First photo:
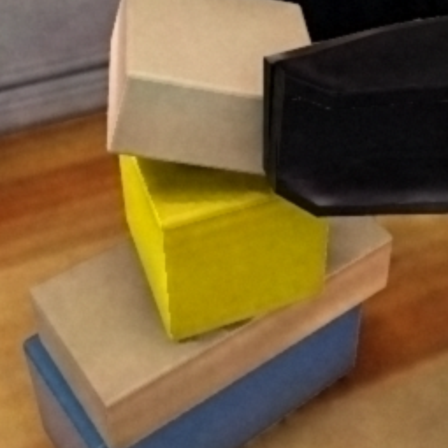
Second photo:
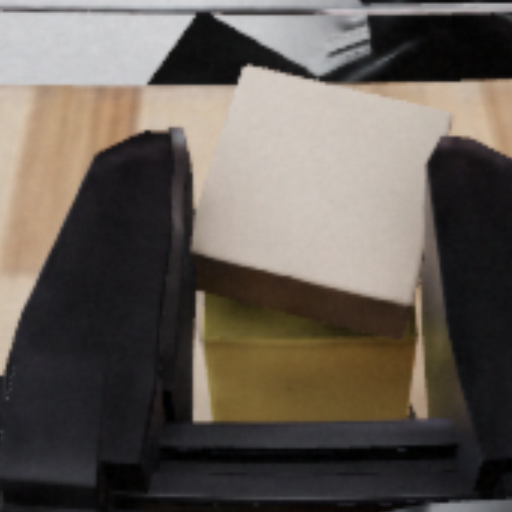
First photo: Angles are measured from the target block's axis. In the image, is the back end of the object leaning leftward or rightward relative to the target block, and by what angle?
Rightward, 16°
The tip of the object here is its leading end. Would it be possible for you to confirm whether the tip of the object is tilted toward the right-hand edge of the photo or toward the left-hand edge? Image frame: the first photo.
It is tilted toward the left-hand edge.
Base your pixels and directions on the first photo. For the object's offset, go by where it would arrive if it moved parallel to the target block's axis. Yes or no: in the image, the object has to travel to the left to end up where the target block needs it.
No
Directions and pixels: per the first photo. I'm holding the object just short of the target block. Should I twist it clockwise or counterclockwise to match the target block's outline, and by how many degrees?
Counterclockwise, 15 degrees.
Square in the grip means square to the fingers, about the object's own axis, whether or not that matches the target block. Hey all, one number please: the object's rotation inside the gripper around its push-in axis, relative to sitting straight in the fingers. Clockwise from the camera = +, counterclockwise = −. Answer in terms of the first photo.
14°
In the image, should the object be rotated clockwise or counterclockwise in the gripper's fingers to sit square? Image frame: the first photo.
counterclockwise
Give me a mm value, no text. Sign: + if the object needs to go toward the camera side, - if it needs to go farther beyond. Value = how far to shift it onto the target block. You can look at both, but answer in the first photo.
1
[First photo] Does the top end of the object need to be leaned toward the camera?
Yes
